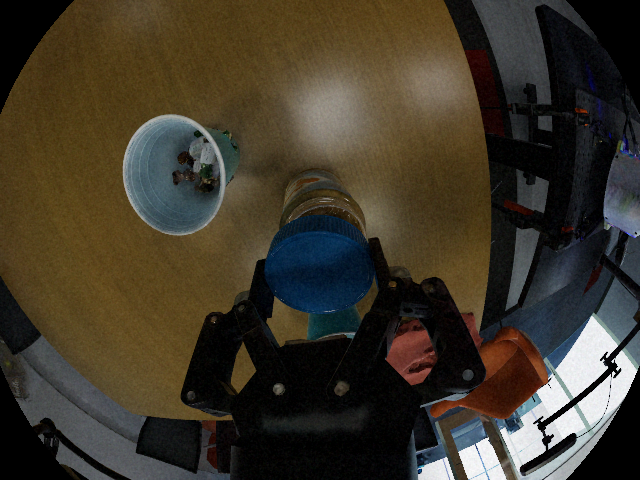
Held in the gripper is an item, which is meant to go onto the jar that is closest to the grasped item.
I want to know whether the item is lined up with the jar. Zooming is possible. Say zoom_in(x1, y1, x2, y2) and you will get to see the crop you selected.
zoom_in(210, 140, 410, 340)
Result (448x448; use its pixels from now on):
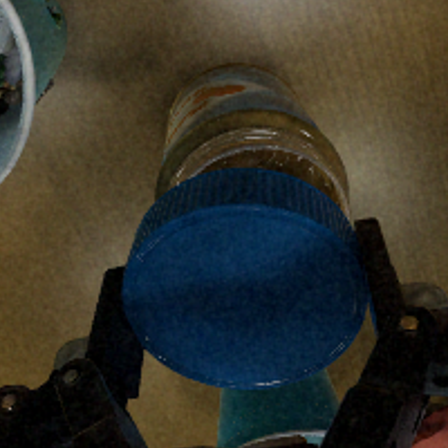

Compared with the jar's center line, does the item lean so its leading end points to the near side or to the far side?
Near side

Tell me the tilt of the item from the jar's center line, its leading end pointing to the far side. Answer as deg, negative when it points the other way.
-4

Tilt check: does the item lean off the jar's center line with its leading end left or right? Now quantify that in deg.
7 deg right

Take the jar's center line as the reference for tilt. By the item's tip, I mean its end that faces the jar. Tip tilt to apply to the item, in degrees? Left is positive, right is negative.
+7°

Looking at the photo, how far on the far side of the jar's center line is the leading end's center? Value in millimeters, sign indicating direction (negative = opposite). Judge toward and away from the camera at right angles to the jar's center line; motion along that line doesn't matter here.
+2

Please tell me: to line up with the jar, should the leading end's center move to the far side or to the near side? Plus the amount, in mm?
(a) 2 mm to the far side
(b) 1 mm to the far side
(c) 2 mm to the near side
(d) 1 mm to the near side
c

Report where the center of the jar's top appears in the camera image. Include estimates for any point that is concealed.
(259, 233)

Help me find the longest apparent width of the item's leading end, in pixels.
228

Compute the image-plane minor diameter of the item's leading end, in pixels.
182

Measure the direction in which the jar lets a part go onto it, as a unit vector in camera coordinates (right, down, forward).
[-0.08, -0.46, 0.88]

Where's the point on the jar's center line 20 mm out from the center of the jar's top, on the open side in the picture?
(266, 264)

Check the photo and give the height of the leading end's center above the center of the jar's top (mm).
18

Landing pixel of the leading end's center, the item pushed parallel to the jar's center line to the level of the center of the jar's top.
(241, 241)

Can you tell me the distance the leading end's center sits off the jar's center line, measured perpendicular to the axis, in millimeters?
7
